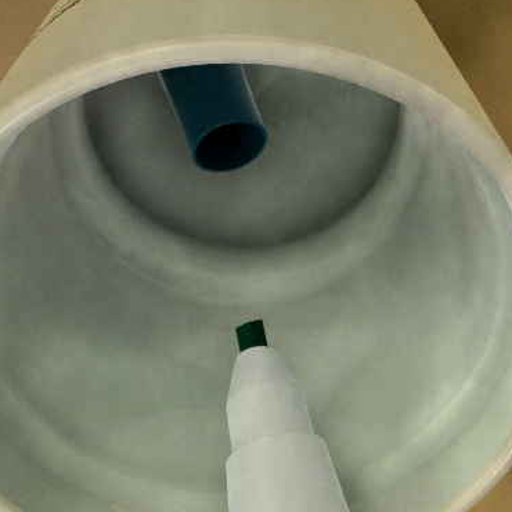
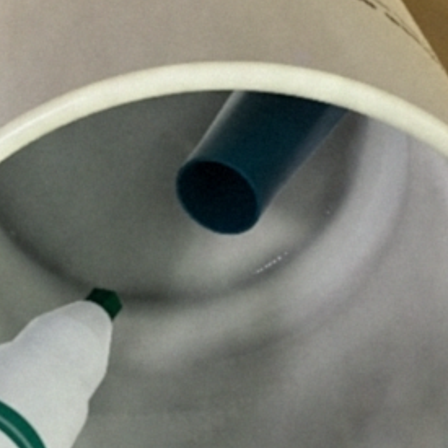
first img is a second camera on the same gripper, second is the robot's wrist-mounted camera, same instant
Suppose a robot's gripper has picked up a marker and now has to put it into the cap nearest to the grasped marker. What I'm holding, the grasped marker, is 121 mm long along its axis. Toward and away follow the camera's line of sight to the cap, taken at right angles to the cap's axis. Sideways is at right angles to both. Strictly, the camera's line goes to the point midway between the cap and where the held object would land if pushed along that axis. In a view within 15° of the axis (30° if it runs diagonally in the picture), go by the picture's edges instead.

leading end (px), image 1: [250, 318]
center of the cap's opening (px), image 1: [230, 146]
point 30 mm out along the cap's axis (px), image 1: [281, 280]
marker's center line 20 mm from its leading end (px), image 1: [273, 428]
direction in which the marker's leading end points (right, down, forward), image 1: [-0.23, -0.80, 0.55]
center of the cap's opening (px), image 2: [217, 196]
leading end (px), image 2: [107, 293]
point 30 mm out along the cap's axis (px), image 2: [129, 313]
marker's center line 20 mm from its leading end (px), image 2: [43, 372]
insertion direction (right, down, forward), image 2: [0.51, -0.61, 0.60]
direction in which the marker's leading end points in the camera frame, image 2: [0.47, -0.54, 0.70]
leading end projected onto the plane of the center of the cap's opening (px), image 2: [212, 157]
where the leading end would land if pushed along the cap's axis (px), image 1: [193, 160]
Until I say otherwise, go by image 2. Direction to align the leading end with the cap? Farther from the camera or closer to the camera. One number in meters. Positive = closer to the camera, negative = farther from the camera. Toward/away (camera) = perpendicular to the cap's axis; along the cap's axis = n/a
-0.0057
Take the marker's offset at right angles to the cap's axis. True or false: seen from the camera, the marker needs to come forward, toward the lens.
False
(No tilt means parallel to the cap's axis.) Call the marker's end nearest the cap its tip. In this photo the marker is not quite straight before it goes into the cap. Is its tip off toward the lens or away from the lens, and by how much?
Away from the lens, 7.9°
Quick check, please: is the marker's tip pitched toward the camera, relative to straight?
No
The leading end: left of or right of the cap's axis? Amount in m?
0.0042 m left
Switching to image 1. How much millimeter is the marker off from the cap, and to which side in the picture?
7.1 mm to the left
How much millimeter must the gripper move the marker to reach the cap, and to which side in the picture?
7.1 mm to the right
